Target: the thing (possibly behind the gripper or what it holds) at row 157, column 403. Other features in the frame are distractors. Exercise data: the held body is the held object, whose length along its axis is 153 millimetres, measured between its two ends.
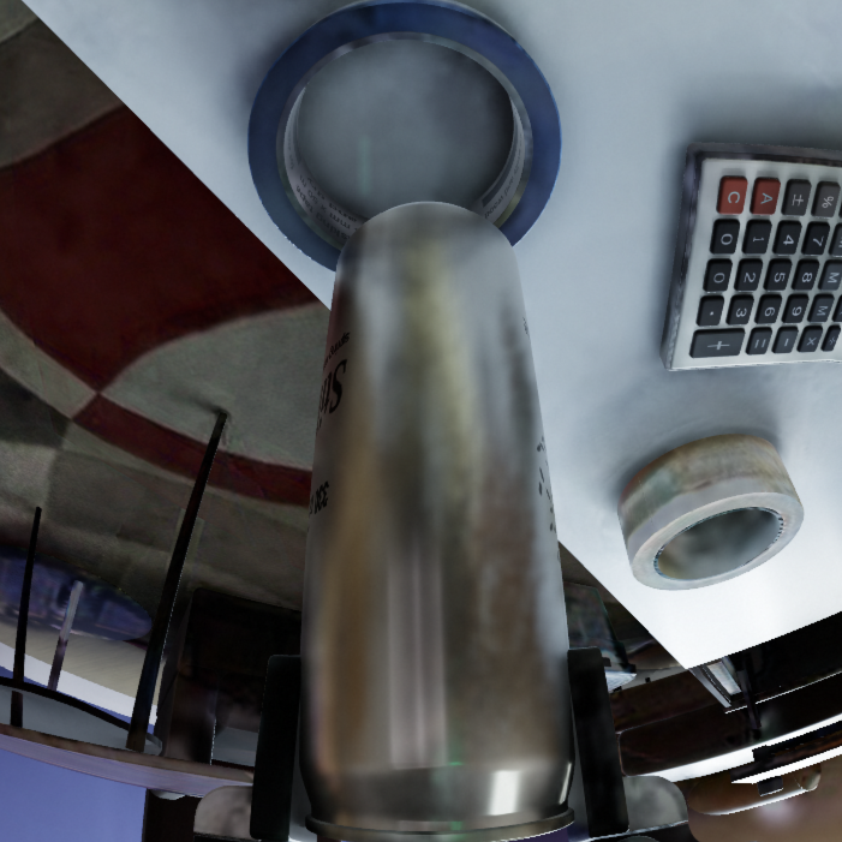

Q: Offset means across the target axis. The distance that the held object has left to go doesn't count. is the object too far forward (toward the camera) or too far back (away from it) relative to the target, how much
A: too far back, 31.9 mm
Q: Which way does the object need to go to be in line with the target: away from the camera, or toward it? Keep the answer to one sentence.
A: It needs to go toward the camera.
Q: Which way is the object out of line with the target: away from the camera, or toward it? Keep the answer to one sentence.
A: It is out of line away from the camera.
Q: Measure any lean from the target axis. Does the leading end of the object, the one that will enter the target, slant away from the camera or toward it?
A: toward
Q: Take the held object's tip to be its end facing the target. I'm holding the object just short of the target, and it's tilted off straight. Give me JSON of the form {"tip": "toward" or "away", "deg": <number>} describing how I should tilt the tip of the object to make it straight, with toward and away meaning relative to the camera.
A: {"tip": "away", "deg": 9.7}
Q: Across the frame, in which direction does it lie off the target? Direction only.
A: right
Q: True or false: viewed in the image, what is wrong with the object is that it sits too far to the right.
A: True
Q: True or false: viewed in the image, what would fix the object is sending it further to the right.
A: False
